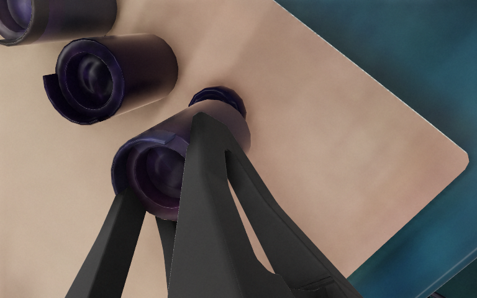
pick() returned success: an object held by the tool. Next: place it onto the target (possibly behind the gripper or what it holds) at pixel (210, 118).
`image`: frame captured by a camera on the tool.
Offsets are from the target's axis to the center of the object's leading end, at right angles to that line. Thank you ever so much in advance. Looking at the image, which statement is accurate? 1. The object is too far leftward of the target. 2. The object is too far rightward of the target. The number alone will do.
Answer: 2

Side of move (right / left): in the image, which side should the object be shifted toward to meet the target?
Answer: Left

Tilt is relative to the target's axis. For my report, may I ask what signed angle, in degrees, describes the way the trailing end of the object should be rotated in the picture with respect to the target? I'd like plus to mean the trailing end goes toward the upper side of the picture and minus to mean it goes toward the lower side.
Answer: +2°

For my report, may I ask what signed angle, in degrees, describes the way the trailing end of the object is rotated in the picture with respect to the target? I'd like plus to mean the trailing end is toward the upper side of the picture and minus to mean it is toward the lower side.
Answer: -2°

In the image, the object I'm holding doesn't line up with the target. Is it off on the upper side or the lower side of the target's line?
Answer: lower

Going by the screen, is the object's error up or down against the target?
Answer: The error is down on the screen.

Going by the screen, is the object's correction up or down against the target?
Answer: The correction is up on the screen.
